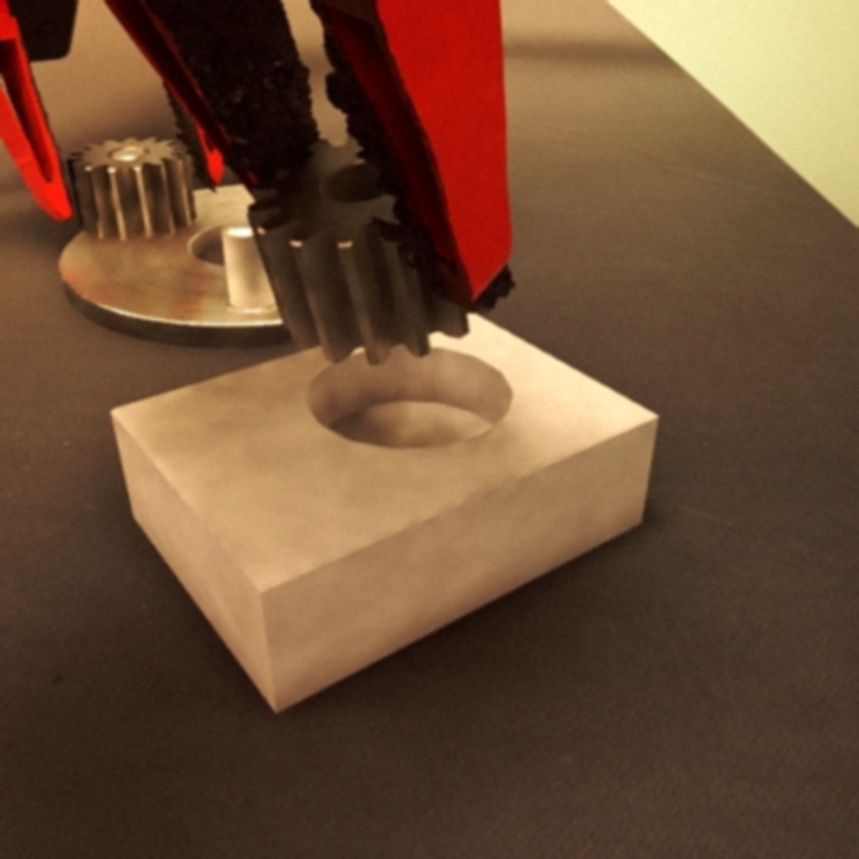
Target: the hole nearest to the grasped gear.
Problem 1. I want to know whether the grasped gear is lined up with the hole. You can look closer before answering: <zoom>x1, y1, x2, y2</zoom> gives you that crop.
<zoom>210, 130, 650, 570</zoom>
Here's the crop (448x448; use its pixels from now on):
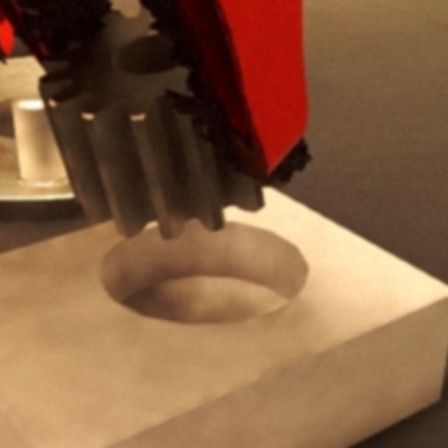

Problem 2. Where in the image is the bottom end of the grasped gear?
(184, 171)

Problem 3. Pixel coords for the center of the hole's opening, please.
(203, 267)

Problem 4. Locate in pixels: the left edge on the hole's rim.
(98, 268)

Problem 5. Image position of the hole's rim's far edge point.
(202, 219)

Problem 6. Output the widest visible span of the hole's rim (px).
209

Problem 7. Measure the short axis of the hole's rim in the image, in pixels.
104

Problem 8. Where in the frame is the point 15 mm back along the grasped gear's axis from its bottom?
(168, 102)

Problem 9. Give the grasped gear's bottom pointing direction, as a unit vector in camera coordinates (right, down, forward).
[0.16, 0.73, 0.67]

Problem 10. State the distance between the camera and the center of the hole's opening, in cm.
19.2 cm

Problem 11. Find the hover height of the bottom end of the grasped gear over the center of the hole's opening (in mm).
24

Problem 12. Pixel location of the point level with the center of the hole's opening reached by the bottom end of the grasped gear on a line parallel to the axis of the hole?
(186, 279)

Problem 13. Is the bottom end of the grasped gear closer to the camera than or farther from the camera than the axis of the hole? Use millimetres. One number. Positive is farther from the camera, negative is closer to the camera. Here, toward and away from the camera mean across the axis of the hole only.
-5

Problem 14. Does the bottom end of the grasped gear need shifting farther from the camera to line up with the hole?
Yes

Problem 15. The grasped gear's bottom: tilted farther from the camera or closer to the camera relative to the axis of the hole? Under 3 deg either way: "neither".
Farther

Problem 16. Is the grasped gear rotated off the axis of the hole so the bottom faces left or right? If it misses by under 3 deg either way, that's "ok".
Right

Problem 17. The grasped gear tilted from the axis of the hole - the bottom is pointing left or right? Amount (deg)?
10 deg right
